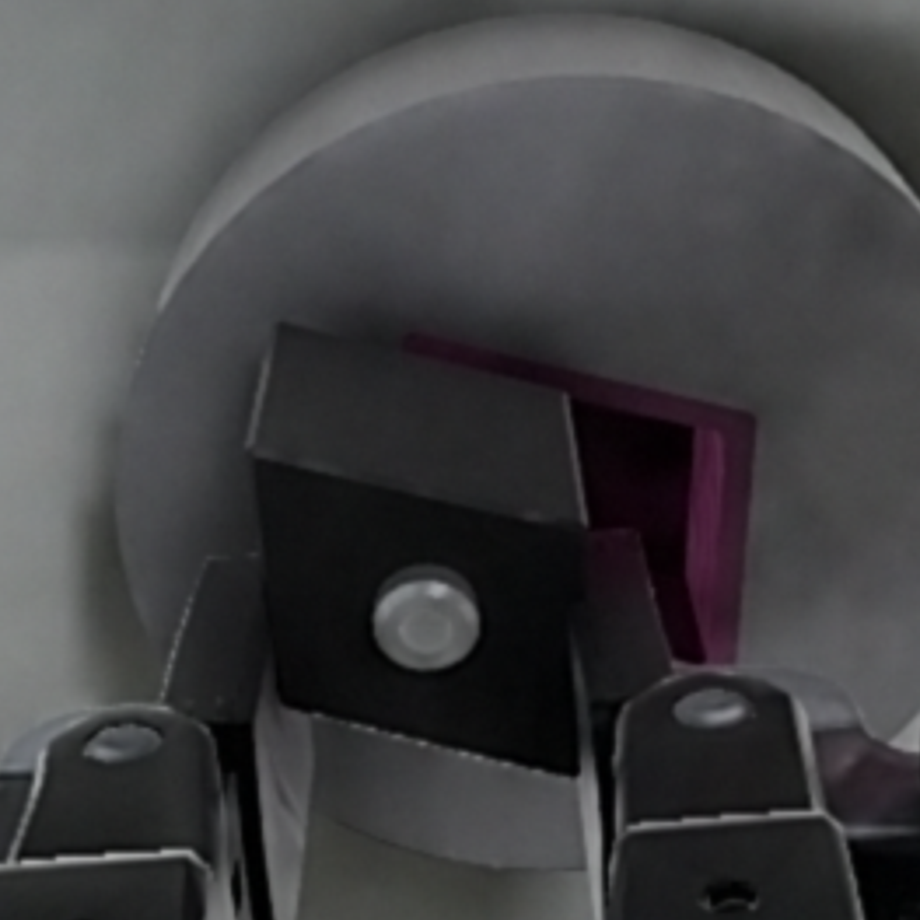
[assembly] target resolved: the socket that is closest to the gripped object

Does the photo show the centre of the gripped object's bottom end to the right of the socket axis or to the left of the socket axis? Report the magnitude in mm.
Left, 13.8 mm
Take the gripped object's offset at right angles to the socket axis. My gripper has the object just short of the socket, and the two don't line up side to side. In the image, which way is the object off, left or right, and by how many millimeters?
Left, 13.8 mm
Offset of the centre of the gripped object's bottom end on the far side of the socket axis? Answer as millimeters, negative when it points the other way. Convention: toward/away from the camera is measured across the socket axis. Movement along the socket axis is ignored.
-8.6
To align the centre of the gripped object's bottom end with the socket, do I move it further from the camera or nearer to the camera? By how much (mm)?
Further, 8.6 mm
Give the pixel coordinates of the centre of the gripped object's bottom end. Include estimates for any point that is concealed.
x=421, y=478
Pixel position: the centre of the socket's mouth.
x=577, y=525
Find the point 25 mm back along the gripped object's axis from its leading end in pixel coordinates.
x=420, y=628
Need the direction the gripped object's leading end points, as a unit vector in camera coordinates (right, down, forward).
[-0.09, -0.32, 0.94]
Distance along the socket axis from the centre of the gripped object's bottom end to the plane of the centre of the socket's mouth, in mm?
4.2 mm
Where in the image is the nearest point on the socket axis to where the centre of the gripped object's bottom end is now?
x=580, y=548
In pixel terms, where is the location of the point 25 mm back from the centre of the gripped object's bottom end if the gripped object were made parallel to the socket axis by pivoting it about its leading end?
x=422, y=631
